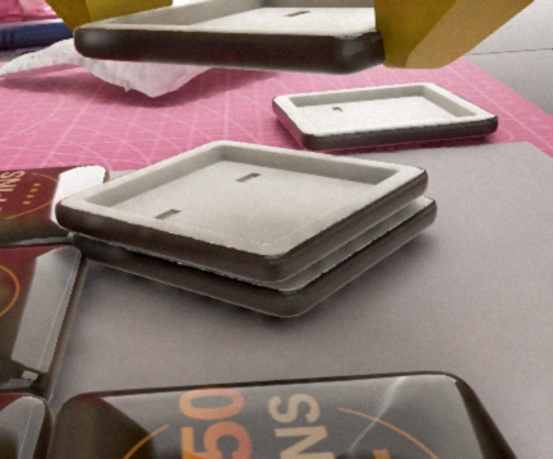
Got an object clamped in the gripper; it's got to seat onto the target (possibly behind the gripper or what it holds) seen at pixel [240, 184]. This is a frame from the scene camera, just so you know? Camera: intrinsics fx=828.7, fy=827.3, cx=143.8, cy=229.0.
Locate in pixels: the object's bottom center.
(294, 46)
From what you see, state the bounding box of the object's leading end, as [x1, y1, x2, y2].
[82, 21, 507, 88]
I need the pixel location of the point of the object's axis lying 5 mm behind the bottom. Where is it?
(293, 13)
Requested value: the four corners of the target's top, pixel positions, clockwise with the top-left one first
(42, 203), (217, 136), (438, 166), (276, 262)
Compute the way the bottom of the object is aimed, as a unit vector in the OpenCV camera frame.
[0.09, 0.93, 0.35]
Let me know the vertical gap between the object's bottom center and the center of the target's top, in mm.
26.0 mm
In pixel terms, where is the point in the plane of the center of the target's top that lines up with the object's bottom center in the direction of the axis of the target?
(298, 204)
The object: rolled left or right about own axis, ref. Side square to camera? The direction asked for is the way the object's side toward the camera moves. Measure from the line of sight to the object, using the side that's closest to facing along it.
Left
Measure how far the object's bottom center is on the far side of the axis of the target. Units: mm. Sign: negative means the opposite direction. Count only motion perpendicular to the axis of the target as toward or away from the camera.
-11.5
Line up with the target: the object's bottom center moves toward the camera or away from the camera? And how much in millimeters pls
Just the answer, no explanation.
Away, 11.5 mm
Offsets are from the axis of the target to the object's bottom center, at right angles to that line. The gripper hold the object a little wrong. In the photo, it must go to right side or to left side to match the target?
Left side
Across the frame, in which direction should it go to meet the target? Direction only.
left
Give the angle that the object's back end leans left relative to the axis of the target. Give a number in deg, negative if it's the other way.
0
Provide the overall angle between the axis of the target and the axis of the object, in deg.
0 deg
